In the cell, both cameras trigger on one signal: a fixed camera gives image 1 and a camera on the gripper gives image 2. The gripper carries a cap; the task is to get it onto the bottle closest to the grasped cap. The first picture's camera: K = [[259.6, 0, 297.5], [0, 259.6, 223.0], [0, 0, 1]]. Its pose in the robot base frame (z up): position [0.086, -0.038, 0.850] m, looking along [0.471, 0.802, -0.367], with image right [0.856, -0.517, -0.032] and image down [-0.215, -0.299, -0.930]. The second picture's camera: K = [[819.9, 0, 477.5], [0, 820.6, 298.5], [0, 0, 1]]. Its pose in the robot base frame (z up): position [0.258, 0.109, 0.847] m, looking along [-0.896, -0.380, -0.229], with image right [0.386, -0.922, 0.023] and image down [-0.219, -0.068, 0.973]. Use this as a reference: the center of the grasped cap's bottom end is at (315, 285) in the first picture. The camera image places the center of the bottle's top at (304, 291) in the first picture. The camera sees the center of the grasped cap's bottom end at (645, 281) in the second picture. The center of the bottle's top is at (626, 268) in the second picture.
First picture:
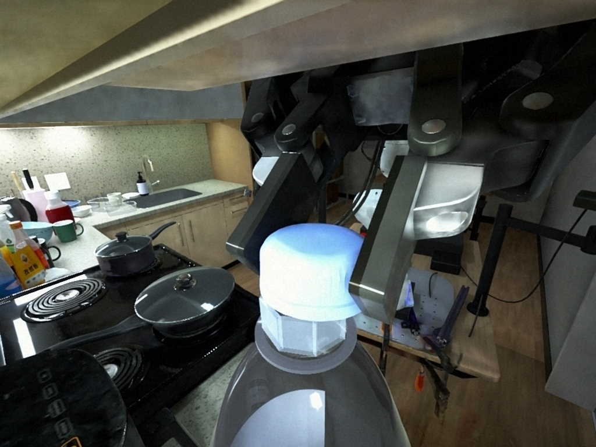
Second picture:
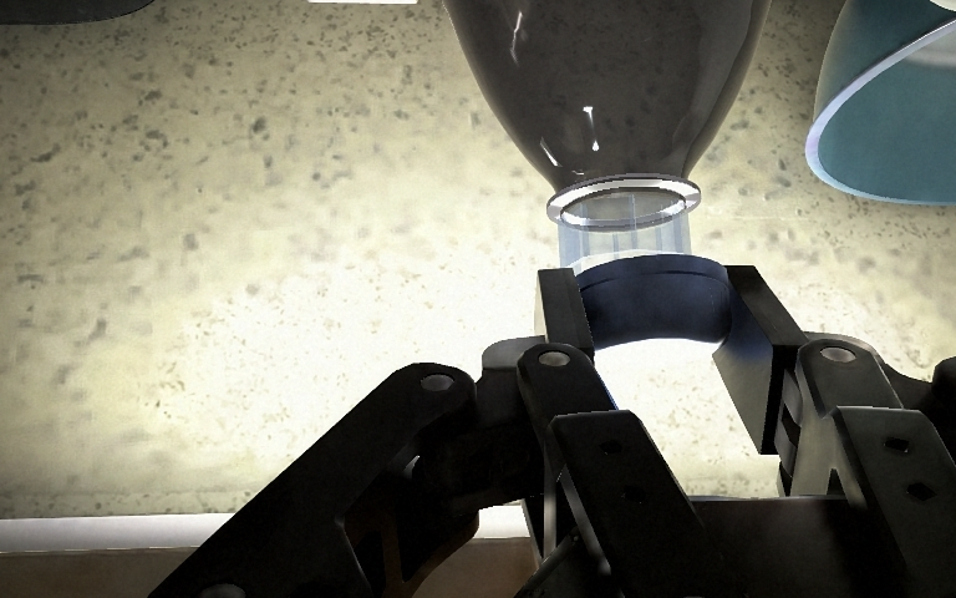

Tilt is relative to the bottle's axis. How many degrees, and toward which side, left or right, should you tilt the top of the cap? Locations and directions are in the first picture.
3 degrees, left
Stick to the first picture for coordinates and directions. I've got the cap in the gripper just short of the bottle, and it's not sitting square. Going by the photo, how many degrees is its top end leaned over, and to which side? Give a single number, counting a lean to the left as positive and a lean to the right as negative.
-3°
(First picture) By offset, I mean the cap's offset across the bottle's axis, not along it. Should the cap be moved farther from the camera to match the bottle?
Yes
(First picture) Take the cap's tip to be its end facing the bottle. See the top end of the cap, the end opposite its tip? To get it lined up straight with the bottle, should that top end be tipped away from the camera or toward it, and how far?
Toward the camera, 3 degrees.
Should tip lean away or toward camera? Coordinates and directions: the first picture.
away
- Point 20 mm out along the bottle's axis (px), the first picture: (302, 230)
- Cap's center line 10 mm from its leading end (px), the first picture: (317, 253)
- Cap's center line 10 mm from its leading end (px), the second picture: (650, 328)
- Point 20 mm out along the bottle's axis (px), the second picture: (632, 364)
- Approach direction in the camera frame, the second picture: [-0.02, -0.97, 0.23]
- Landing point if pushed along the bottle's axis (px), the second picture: (644, 266)
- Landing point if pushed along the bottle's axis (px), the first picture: (316, 294)
